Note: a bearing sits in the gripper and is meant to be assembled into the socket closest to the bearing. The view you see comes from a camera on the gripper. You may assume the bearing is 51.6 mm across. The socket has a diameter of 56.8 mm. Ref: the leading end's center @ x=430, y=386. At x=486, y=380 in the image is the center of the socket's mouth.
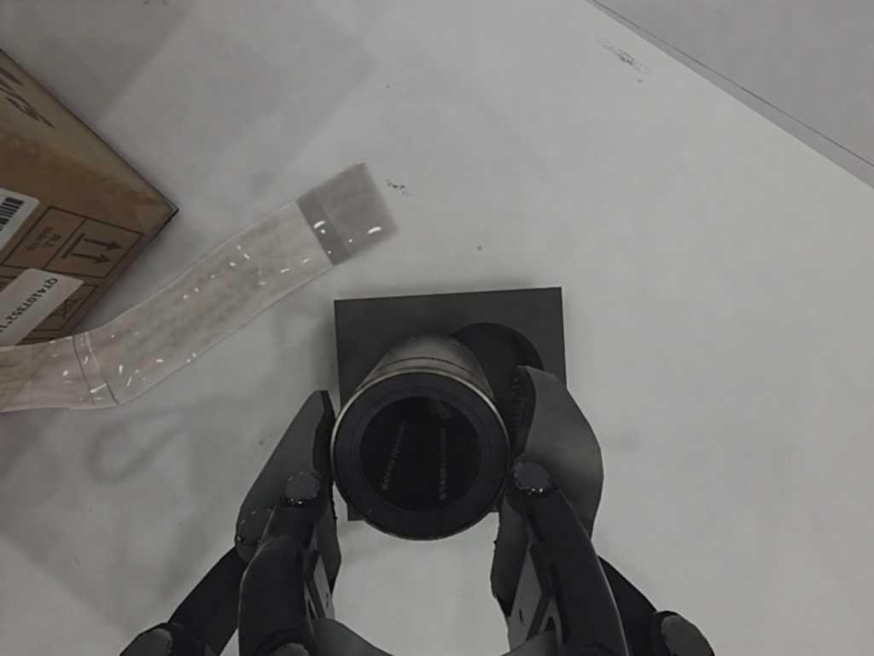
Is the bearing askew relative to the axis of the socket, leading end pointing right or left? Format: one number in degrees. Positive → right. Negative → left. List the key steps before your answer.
Leading end at x=430, y=386
50 mm back along its center line: x=424, y=428
If it were straight, that would be at x=427, y=414
The difference has a component of 3.3 px left
At about 2.99 px/mm, that's 3.3 / 2.99 = 1.1 mm
Its rear end leans asin(1.1 / 50) = 1° that way, so its leading end points right
So: 1
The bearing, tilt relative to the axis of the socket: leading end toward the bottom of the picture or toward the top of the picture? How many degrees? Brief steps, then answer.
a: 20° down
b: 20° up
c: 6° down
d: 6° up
Leading end at x=430, y=386
50 mm back along its center line: x=424, y=428
If it were straight, that would be at x=427, y=414
The difference has a component of 14.9 px toward the bottom of the picture
At about 2.97 px/mm, that's 14.9 / 2.97 = 5.0 mm
Its rear end leans asin(5.0 / 50) = 6° that way, so its leading end points toward the top of the picture
So: d
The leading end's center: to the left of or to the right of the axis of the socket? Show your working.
Leading end at x=430, y=386, socket at x=486, y=380
Gap along the axis ≈ 3.5 mm
Pushed straight in, it lands at x=430, y=385
Its miss has a component of 56.1 px left
Scale that way ≈ 2.06 px/mm
Offset = 56.1 / 2.06 = 27.2 mm
So: left
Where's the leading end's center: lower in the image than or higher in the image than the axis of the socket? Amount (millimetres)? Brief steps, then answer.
Leading end at x=430, y=386, socket at x=486, y=380
Gap along the axis ≈ 3.5 mm
Pushed straight in, it lands at x=430, y=385
Its miss has a component of 4.4 px toward the bottom of the picture
Scale that way ≈ 2.05 px/mm
Offset = 4.4 / 2.05 = 2.1 mm
So: lower, 2.1 mm
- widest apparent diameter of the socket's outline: 117 px
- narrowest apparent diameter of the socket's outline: 116 px
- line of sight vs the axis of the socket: 12°
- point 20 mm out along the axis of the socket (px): x=492, y=388
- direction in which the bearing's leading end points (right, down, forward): [0.02, -0.12, 0.99]
